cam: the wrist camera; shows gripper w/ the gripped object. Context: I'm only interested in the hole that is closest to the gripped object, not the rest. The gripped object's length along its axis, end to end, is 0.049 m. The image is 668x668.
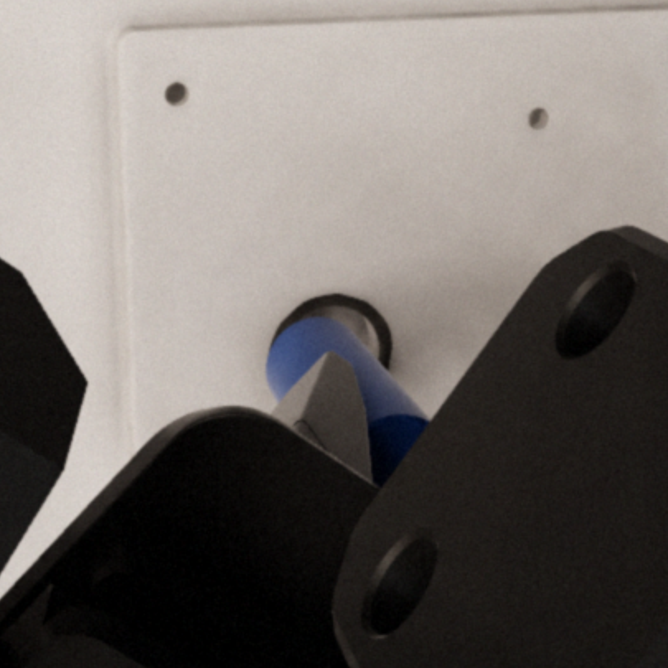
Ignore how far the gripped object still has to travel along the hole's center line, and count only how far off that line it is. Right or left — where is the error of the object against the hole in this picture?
Left
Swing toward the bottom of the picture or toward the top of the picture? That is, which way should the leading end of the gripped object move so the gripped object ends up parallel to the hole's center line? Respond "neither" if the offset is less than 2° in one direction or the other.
neither
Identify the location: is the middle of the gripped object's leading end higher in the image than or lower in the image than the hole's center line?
Higher
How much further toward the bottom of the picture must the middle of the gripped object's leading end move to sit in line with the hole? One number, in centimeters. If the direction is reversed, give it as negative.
+0.1
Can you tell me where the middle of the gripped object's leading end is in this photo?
(314, 365)
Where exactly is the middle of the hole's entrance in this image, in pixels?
(330, 356)
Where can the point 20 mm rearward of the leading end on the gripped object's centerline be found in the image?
(343, 404)
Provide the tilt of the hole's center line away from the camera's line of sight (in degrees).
21.4
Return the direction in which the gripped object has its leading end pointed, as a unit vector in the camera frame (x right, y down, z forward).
[-0.31, -0.09, 0.95]
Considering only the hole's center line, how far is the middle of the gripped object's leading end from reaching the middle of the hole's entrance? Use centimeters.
0.7 cm
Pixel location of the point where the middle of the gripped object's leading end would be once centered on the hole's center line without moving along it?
(339, 368)
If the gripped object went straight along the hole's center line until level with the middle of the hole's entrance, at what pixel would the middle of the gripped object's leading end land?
(305, 353)
